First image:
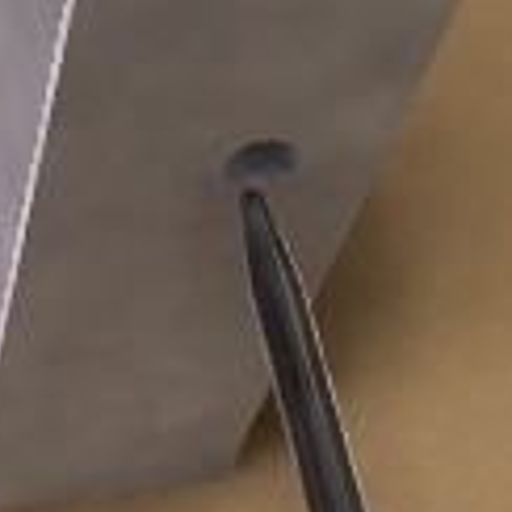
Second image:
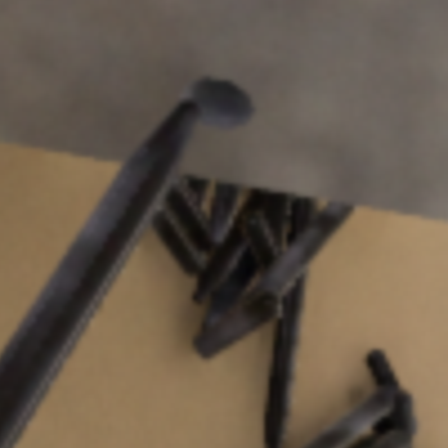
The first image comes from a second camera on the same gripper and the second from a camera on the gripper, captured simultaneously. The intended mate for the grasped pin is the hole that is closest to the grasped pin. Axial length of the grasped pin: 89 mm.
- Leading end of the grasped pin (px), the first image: (248, 190)
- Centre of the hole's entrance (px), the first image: (262, 164)
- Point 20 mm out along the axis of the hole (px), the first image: (319, 358)
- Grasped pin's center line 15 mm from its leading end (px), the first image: (292, 350)
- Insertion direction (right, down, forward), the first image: [-0.29, -0.88, 0.37]
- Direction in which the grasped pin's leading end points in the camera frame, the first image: [-0.27, -0.96, 0.10]
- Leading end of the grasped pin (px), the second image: (193, 103)
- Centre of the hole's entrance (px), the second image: (217, 104)
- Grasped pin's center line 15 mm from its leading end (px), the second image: (111, 233)
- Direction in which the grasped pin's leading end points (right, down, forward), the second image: [0.48, -0.67, 0.57]
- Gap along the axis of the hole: 1.3 mm
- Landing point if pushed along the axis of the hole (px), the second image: (196, 92)
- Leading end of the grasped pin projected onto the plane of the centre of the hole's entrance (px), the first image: (245, 178)
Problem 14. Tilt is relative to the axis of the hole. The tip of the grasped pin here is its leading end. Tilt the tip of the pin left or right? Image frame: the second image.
Left
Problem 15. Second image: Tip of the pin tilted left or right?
Right
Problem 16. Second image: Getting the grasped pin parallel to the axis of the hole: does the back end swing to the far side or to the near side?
Near side
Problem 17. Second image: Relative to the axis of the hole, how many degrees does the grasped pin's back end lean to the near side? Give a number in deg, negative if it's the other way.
-9
